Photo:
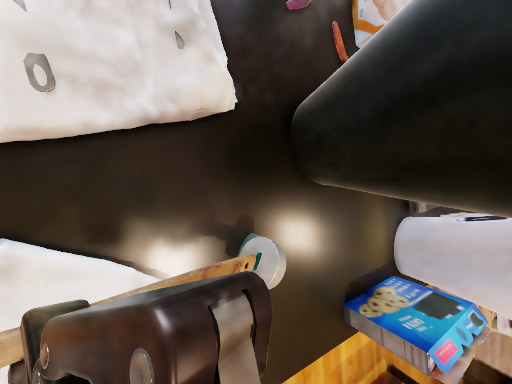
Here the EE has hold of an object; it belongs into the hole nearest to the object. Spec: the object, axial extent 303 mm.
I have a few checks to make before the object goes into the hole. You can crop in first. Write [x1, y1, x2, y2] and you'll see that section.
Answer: [190, 210, 290, 310]
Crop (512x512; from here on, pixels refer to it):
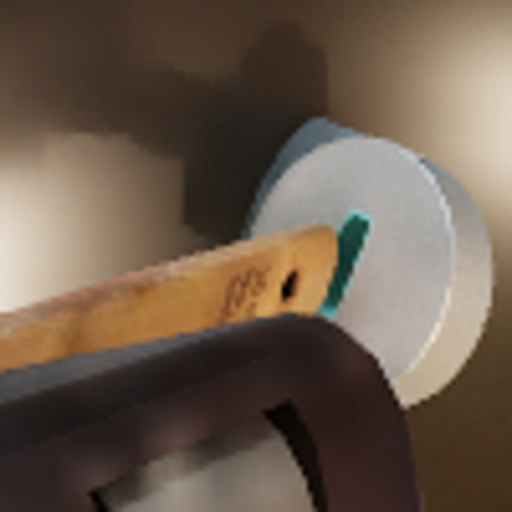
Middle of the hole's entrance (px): (341, 262)
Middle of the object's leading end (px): (323, 264)
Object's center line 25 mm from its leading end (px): (266, 285)
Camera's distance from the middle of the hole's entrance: 25.9 cm
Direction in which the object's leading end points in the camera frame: [0.48, 0.12, 0.87]
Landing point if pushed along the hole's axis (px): (327, 265)
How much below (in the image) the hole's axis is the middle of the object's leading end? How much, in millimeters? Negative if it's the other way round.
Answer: +1.6
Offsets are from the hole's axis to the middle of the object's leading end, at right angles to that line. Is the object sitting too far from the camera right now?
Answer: Yes
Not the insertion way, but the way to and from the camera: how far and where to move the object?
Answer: 3.6 mm closer to the camera
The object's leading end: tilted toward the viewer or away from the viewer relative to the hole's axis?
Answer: Away
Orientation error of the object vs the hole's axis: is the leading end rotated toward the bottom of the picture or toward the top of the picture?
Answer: Up
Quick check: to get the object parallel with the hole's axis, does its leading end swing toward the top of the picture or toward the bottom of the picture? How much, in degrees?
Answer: 17 degrees down
